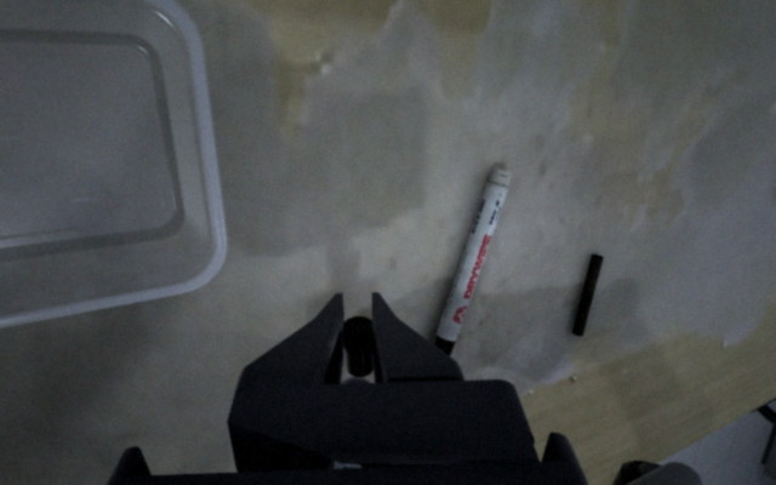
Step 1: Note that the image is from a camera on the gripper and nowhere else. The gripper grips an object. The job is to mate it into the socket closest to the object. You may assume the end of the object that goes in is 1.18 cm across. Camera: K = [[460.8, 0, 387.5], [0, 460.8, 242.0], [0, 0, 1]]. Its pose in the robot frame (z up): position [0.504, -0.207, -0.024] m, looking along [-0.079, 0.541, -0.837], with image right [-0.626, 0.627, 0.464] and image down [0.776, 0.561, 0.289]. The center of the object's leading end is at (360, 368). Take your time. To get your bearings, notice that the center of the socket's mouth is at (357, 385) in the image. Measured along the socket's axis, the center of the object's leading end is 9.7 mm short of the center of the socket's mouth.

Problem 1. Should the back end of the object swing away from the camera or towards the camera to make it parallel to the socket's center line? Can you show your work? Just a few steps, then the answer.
If it were straight, the object would be seen about 60° from end-on
It's seen about 46° from end-on
Its back end leans 60 - 46 = 14° towards the camera, so its leading end points away from the camera
So: Away
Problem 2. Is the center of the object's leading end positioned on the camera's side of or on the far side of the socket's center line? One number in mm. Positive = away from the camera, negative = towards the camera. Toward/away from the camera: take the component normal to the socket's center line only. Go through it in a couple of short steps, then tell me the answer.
Leading end at (360, 368), socket at (357, 385)
Gap along the axis ≈ 9.7 mm
Pushed straight in, it lands at (357, 387)
Its miss has a component of 2.2 px towards the camera
Scale that way ≈ 1.27 px/mm
Offset = 2.2 / 1.27 = 1.7 mm
So: -1.7
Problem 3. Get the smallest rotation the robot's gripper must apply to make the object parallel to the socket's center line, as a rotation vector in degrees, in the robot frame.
[5, -7, -14]
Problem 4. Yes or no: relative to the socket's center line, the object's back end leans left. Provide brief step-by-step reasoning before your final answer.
Leading end at (360, 368)
20 mm back along its center line: (358, 332)
If it were straight, that would be at (366, 326)
The difference has a component of 7.0 px left
At about 2.37 px/mm, that's 7.0 / 2.37 = 3.0 mm
Its back end leans asin(3.0 / 20) = 9° that way, so its leading end points right
So: Yes
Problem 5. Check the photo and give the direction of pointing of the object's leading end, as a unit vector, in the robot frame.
[0.64, 0.76, -0.14]
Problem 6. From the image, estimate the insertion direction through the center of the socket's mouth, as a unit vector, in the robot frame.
[0.81, 0.59, 0.00]
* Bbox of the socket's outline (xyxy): [344, 377, 370, 393]
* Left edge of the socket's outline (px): (343, 383)
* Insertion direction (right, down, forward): [-0.14, 0.96, 0.26]
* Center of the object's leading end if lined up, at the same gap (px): (360, 366)
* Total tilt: 16°
